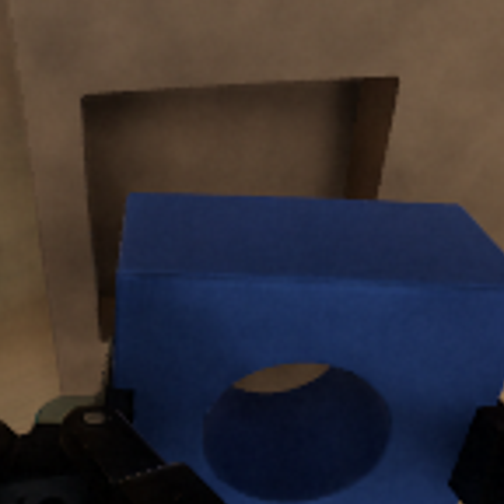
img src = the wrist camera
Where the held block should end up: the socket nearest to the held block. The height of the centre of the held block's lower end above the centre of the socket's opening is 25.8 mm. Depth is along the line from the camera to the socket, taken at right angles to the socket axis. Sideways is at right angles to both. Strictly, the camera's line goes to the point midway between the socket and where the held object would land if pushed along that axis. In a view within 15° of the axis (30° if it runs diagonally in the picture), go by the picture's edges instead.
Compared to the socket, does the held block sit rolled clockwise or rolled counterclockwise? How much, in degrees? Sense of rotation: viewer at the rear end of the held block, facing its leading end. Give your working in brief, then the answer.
Across its leading end, its midline runs from (122, 328) to (422, 339)
Matched to the socket, that would run from (123, 335) to (423, 332)
So it's rolled about 3° clockwise
Answer: 3° clockwise
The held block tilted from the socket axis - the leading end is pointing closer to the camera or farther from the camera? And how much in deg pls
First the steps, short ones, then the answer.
If it were straight, the held block would be seen about 43° from end-on
It's seen about 36° from end-on
Its rear end leans 43 - 36 = 7° closer to the camera, so its leading end points farther from the camera
Answer: 7° farther
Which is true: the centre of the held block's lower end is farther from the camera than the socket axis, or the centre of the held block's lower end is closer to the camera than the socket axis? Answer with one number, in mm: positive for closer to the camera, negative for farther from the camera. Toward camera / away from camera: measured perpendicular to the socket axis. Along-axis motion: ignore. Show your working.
Leading end at (271, 334), socket at (232, 225)
Gap along the axis ≈ 25.8 mm
Pushed straight in, it lands at (250, 276)
Its miss has a component of 53.7 px farther from the camera
Scale that way ≈ 2.95 px/mm
Offset = 53.7 / 2.95 = 18.2 mm
Answer: -18.2
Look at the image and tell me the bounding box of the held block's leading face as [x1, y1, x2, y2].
[121, 189, 463, 449]
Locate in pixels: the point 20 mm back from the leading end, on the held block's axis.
(283, 384)
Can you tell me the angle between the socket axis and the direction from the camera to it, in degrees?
33
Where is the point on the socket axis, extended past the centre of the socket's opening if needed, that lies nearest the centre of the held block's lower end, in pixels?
(252, 280)
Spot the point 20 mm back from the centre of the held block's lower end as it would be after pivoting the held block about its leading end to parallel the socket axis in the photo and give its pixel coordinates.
(291, 389)
